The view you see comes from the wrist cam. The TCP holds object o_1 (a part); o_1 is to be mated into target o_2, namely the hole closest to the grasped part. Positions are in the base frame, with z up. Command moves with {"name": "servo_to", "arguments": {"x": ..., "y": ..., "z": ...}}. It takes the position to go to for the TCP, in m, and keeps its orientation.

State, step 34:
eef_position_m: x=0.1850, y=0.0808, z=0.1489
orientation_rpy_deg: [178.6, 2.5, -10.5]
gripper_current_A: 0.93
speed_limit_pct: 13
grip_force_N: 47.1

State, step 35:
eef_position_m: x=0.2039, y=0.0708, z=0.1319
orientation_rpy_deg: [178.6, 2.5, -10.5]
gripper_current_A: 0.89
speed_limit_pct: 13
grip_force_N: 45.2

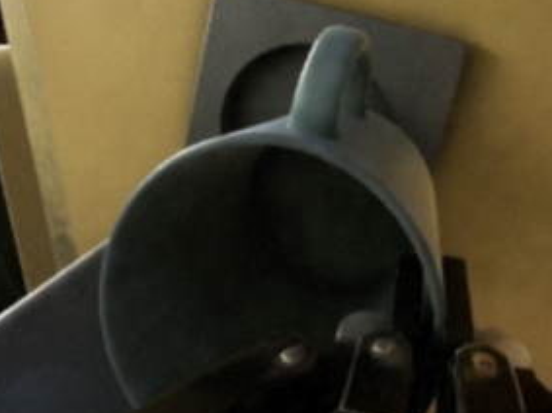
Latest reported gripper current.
0.89 A
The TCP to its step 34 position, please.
{"name": "servo_to", "arguments": {"x": 0.1850, "y": 0.0808, "z": 0.1489}}
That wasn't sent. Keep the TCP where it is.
{"name": "servo_to", "arguments": {"x": 0.2039, "y": 0.0708, "z": 0.1319}}
